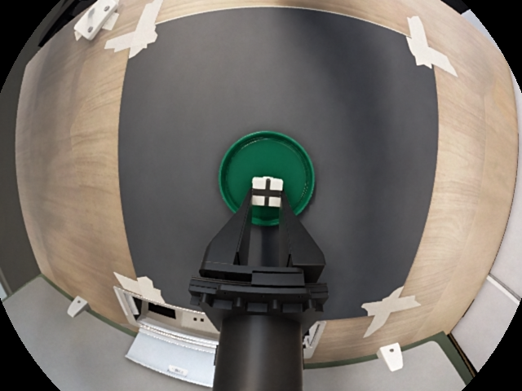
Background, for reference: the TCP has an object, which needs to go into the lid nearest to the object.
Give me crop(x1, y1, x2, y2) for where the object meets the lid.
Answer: crop(210, 100, 370, 260)
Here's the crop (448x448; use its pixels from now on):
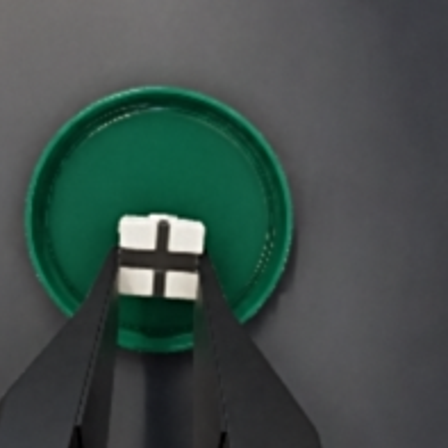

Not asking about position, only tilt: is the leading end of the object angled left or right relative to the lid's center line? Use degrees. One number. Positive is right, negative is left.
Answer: -1.5

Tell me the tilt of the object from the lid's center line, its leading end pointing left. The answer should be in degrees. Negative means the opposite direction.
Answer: +1.5

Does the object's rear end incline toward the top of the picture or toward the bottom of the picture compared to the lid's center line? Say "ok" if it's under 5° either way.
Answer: ok

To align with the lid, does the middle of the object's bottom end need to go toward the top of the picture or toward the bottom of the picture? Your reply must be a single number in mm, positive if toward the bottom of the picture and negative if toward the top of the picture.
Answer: -7.9

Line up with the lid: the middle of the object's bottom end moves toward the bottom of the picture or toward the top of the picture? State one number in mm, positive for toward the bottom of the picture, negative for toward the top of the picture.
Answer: -7.9

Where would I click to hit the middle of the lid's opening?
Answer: [157, 224]

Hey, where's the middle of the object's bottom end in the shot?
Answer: [156, 252]

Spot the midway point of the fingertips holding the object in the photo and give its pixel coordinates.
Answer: [161, 262]

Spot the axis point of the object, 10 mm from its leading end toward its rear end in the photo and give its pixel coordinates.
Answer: [155, 258]

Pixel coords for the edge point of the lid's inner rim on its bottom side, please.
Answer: [156, 347]

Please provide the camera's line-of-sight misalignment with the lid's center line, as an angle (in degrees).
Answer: 8.5°

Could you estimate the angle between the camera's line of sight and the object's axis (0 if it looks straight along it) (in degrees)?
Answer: 11.1°

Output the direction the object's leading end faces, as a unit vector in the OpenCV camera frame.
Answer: [0.04, -0.22, 0.97]

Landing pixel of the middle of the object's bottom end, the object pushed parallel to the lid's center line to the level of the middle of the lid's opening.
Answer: [157, 247]
